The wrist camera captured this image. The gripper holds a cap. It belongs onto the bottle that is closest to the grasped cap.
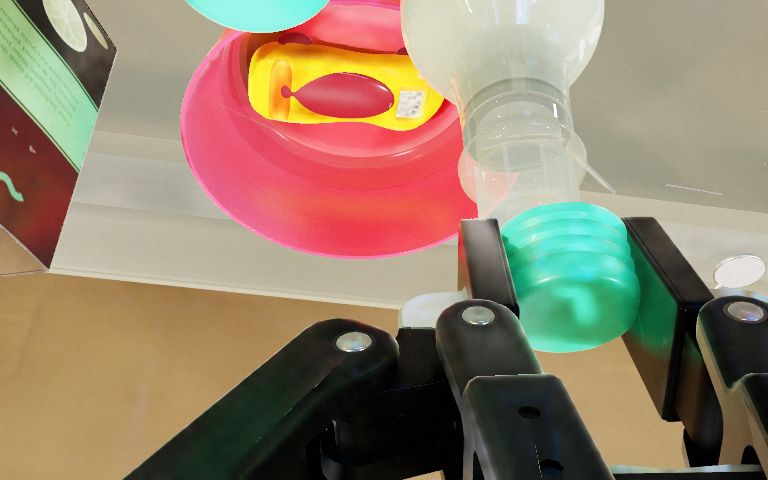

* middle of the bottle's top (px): x=530, y=225
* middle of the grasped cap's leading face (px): x=558, y=244
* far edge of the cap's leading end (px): x=563, y=283
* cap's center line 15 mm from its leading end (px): x=569, y=309
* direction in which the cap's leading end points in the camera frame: [-0.01, -0.78, 0.63]
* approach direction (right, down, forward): [0.01, -0.75, 0.66]
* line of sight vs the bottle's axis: 48°
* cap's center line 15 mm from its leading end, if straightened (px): x=568, y=307
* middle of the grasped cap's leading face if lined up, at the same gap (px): x=531, y=235
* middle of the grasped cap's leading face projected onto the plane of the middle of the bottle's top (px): x=556, y=234
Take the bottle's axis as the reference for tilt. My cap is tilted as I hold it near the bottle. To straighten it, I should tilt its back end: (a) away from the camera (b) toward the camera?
b
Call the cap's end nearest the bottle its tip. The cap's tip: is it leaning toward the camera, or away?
toward
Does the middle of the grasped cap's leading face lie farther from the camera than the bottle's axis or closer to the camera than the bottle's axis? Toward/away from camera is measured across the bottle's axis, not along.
farther
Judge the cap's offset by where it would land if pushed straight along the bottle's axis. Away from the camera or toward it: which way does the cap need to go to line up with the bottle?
toward
